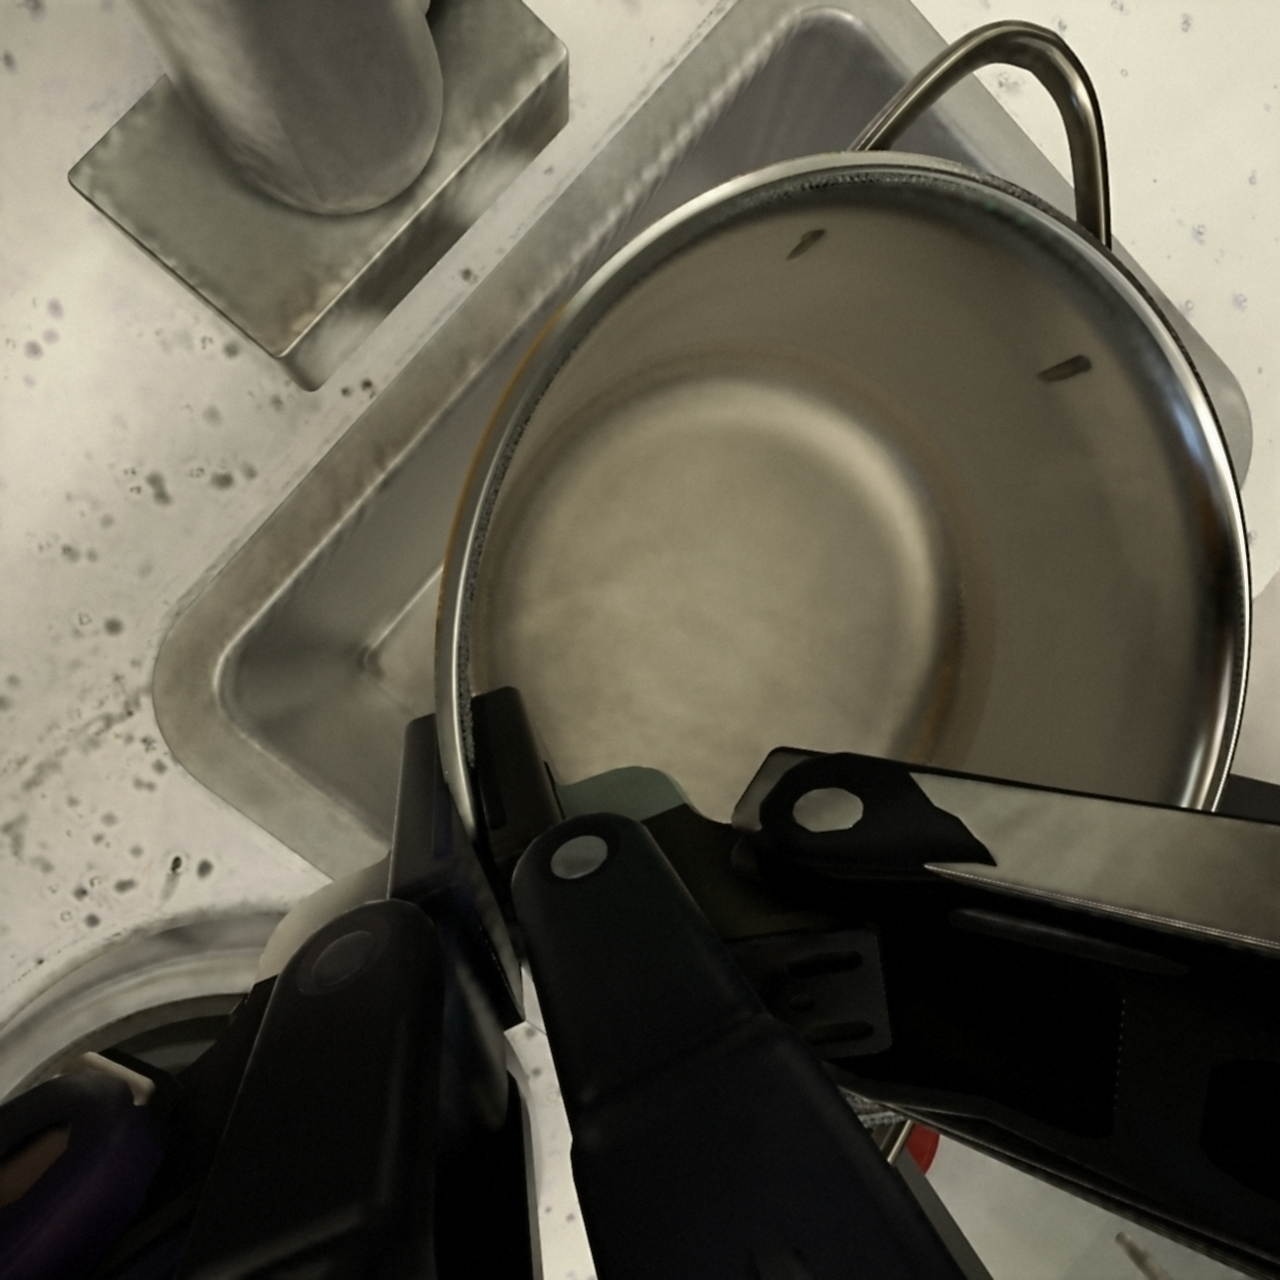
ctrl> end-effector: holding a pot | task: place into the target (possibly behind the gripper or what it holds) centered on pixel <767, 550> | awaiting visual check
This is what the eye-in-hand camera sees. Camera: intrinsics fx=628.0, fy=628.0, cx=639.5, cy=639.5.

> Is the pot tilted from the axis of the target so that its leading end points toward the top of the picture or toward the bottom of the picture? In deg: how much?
Up, 2°
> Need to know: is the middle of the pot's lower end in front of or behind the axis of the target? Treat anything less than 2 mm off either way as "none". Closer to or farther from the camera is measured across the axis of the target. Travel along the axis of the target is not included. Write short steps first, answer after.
Leading end at (734, 635), target at (767, 550)
Gap along the axis ≈ 14.1 mm
Pushed straight in, it lands at (718, 633)
Its miss has a component of 55.9 px toward the viewer
Scale that way ≈ 3.86 px/mm
Offset = 55.9 / 3.86 = 14.5 mm
Answer: In front
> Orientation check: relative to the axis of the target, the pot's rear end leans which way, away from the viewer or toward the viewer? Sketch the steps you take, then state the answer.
If it were straight, the pot would be seen about 17° from end-on
It's seen about 26° from end-on
Its rear end leans 26 - 17 = 9° away from the viewer, so its leading end points toward the viewer
Answer: Away
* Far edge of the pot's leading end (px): (922, 612)
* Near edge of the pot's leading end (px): (501, 664)
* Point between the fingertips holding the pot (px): (486, 761)
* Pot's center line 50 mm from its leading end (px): (880, 656)
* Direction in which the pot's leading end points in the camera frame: [-0.30, -0.07, 0.95]
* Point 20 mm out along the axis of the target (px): (798, 542)
